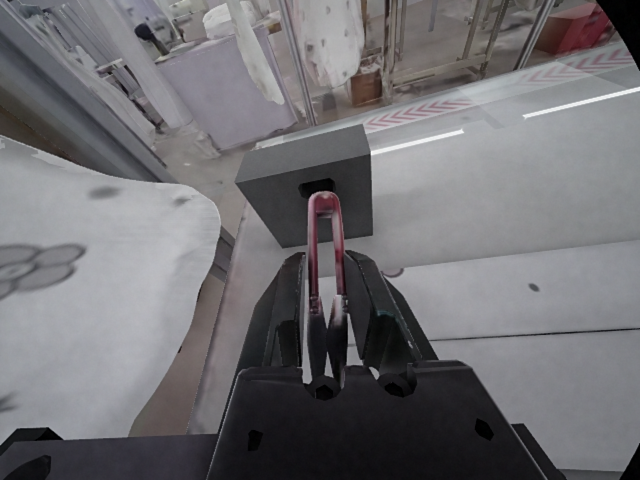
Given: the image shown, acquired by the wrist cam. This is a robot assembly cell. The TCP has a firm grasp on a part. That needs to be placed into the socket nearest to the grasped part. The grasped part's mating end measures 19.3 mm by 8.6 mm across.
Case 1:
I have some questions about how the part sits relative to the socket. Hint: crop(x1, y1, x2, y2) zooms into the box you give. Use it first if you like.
crop(220, 110, 400, 290)
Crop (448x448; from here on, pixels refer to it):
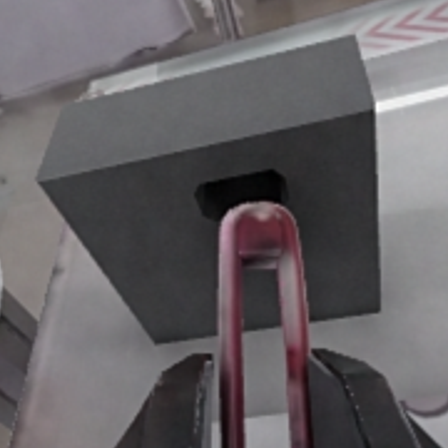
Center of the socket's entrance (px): [242, 196]
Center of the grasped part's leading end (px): [258, 207]
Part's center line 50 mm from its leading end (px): [265, 402]
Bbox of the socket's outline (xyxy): [193, 168, 289, 221]
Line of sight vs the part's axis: 53 deg
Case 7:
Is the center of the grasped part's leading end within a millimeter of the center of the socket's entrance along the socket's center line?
No
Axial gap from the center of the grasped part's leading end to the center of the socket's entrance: 7.6 mm
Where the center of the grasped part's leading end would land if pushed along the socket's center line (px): [257, 187]
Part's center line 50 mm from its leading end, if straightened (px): [264, 384]
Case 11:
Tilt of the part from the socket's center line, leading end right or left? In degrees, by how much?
Left, 1 deg
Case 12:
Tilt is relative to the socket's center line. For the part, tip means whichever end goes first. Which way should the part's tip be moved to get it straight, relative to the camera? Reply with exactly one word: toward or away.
away
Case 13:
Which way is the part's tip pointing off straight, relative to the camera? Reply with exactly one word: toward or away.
toward
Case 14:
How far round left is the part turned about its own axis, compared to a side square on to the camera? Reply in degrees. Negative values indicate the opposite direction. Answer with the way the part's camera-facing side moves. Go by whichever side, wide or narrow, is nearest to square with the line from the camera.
-3
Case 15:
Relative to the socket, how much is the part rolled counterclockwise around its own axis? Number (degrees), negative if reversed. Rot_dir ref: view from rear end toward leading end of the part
-13
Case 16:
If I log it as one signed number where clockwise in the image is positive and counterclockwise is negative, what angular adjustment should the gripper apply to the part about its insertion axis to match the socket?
-13°
